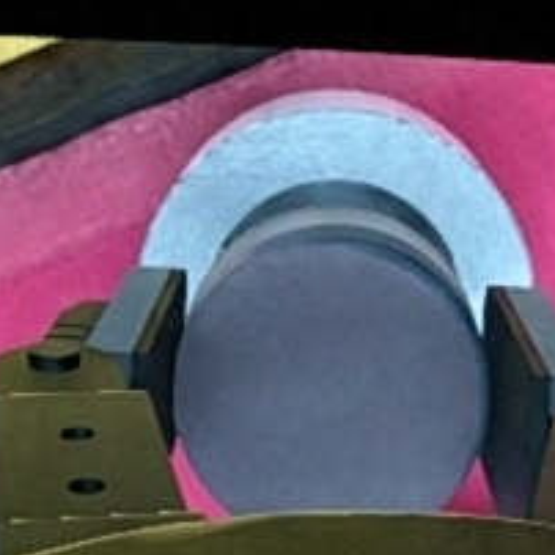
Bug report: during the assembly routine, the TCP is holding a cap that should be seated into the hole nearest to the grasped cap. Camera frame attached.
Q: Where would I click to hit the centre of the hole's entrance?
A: (334, 307)
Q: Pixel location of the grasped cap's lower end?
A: (330, 348)
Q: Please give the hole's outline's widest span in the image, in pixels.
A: 258 px
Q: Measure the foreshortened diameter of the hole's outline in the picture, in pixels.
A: 253 px
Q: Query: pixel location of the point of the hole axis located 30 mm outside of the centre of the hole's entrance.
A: (335, 366)
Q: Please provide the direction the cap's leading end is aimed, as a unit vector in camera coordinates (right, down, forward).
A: [0.00, -0.05, 1.00]
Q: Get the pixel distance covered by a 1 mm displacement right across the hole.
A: 6.3
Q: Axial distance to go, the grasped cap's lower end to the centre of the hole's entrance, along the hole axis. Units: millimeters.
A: 31 mm
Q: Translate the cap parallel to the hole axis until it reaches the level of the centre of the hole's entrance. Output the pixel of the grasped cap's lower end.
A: (330, 291)
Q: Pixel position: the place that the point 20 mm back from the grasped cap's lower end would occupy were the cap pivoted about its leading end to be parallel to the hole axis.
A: (331, 398)
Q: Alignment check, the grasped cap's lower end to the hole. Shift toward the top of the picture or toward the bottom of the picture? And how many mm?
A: down, 3 mm
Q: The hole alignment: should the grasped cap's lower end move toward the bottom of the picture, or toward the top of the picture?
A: down
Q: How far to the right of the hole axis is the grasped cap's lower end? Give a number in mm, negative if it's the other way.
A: -1
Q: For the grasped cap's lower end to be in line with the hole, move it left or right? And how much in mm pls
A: right, 1 mm
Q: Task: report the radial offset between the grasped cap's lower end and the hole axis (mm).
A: 3 mm
